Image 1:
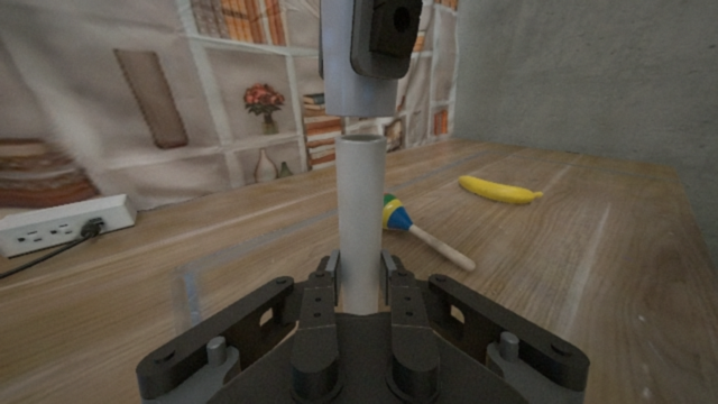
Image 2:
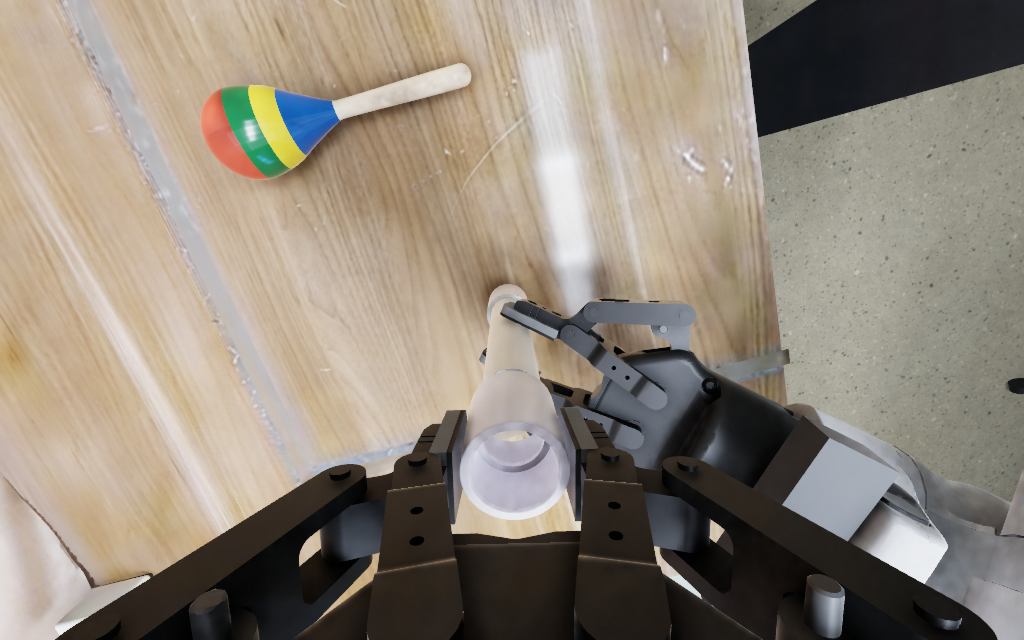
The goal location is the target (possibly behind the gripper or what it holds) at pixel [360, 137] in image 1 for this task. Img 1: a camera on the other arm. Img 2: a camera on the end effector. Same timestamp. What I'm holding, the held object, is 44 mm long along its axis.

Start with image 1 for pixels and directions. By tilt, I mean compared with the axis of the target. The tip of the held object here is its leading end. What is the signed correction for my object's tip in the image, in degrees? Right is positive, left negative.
2°
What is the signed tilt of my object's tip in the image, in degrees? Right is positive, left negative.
-2°
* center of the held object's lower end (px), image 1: x=360, y=114
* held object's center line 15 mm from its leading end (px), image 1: x=361, y=79
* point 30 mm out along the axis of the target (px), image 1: x=360, y=68
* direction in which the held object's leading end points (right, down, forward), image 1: [-0.02, 0.90, 0.43]
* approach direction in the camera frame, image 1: [0.01, 0.90, 0.44]
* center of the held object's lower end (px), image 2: x=511, y=409
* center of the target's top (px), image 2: x=512, y=398
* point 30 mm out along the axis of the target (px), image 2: x=513, y=434
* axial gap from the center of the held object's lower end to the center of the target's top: 10.6 mm
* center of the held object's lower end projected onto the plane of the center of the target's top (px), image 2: x=511, y=398
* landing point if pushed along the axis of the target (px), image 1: x=360, y=137
